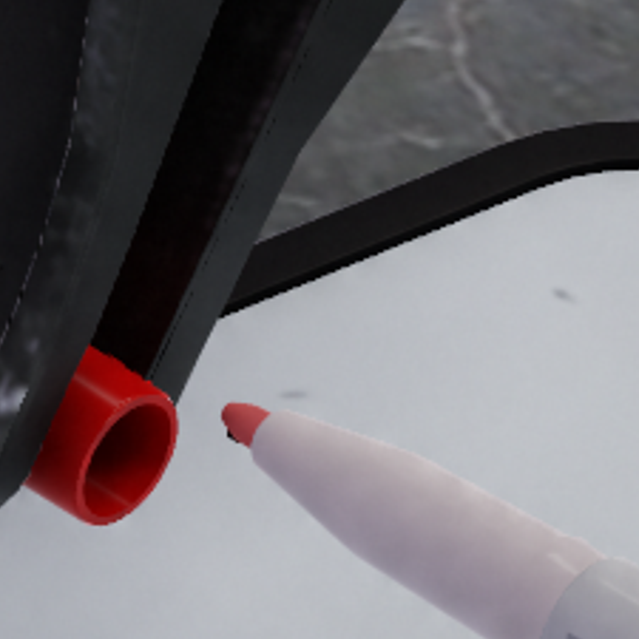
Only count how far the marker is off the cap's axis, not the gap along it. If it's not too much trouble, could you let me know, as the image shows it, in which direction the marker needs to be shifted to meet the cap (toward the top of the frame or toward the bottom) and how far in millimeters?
Toward the bottom of the frame, 6.5 mm

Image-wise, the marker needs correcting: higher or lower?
Lower
